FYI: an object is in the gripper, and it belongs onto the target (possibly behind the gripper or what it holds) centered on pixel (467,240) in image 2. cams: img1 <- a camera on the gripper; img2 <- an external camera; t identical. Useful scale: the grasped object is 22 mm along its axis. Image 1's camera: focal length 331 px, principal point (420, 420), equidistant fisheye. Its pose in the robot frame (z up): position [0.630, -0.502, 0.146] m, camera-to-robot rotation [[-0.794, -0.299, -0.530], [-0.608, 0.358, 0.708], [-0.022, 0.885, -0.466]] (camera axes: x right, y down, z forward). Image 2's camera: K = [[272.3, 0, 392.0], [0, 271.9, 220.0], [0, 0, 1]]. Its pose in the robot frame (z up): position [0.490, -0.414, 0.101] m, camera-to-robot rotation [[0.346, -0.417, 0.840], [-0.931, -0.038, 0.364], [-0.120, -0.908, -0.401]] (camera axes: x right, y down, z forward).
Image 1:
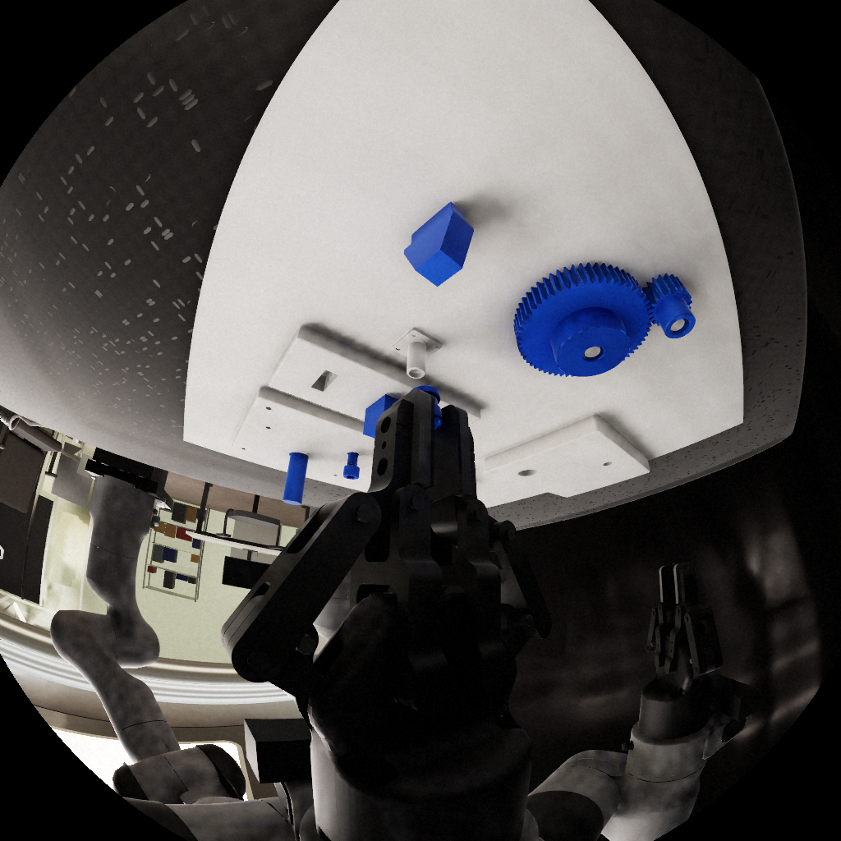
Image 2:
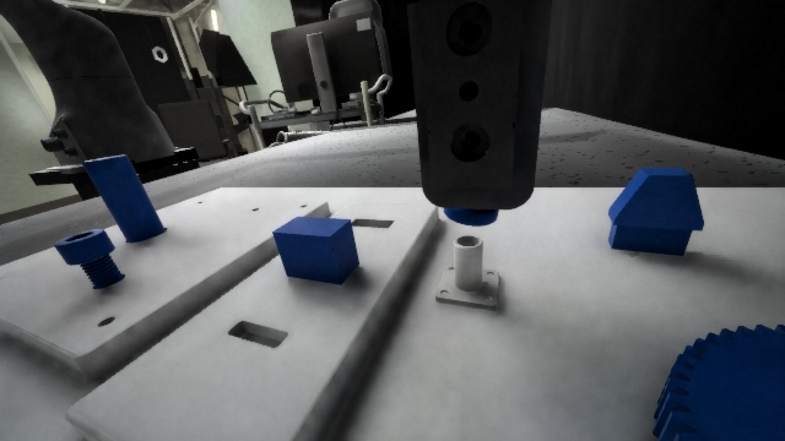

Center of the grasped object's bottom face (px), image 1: (423, 395)
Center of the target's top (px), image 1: (416, 373)
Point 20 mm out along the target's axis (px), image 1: (414, 413)
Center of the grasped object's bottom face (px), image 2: (469, 214)
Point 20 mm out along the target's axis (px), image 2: (467, 173)
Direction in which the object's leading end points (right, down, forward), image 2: [-0.03, 0.89, 0.46]
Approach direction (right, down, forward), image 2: [0.12, 0.91, 0.40]
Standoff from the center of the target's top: 10 mm
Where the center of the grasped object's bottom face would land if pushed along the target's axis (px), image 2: (469, 247)
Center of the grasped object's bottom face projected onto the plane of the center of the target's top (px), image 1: (424, 375)
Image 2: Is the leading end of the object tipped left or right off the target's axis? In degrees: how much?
9° left
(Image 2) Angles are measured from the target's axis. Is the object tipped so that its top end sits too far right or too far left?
right
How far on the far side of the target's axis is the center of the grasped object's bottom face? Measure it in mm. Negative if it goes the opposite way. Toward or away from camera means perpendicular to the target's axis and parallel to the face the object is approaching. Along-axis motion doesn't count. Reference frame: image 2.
-4
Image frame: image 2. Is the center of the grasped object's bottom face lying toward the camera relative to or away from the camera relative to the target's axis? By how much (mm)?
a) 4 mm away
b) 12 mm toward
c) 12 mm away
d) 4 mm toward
d
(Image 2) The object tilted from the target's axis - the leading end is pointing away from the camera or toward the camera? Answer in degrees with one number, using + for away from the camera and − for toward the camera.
1
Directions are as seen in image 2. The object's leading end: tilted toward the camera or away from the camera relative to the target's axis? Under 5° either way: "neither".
neither
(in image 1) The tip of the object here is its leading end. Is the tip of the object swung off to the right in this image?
No.
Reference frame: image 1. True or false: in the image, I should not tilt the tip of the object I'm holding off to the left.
True
